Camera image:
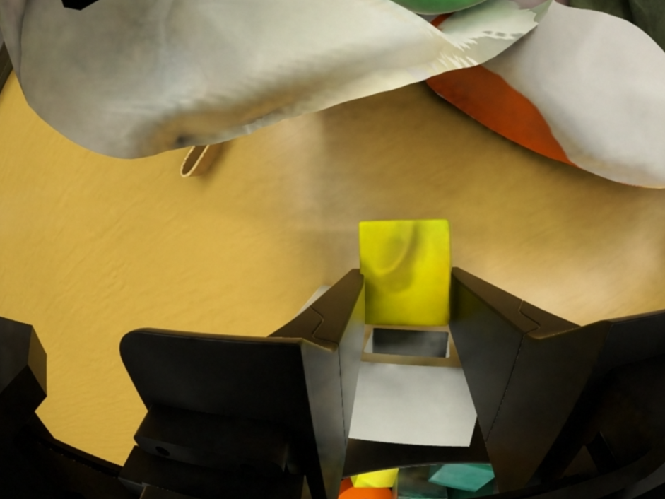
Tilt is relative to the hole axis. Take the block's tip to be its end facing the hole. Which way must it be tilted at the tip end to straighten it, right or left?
left
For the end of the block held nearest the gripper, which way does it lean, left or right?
left
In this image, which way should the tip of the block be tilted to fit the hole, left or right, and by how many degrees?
Left, 3 degrees
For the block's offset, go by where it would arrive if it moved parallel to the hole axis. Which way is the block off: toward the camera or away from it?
Toward the camera, 4.0 mm.
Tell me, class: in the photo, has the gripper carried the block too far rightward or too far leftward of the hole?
It has carried it too far leftward.
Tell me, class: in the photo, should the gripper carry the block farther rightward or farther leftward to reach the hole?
It should carry it farther rightward.
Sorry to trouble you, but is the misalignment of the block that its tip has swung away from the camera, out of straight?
No
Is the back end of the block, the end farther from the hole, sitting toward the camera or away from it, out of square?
Away from it
